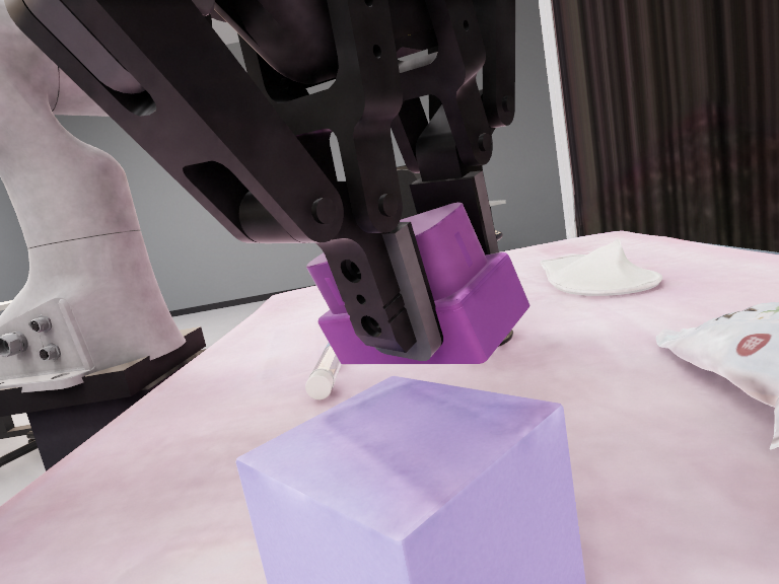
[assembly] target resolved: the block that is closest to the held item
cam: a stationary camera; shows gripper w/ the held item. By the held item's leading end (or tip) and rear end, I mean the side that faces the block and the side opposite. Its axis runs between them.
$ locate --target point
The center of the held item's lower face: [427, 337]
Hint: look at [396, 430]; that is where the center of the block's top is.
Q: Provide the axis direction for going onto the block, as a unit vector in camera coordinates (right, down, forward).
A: [0.18, 0.97, 0.17]
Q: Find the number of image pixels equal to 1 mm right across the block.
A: 3.5
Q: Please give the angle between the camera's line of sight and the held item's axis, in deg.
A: 67
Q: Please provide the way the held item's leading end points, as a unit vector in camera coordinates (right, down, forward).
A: [0.44, 0.86, 0.27]
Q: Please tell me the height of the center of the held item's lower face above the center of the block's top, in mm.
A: 19.9
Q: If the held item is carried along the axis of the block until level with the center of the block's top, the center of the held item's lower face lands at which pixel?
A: [437, 394]
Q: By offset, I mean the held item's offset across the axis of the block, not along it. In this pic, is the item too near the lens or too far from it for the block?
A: Too far
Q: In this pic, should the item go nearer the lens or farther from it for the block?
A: Nearer
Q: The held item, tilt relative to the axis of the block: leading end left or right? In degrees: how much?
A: 16° right
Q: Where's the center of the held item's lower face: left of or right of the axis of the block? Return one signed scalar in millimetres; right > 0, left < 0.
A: 14.5
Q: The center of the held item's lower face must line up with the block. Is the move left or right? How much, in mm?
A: 14.5 mm left
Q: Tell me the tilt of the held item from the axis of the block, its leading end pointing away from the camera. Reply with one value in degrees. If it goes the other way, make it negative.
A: 7
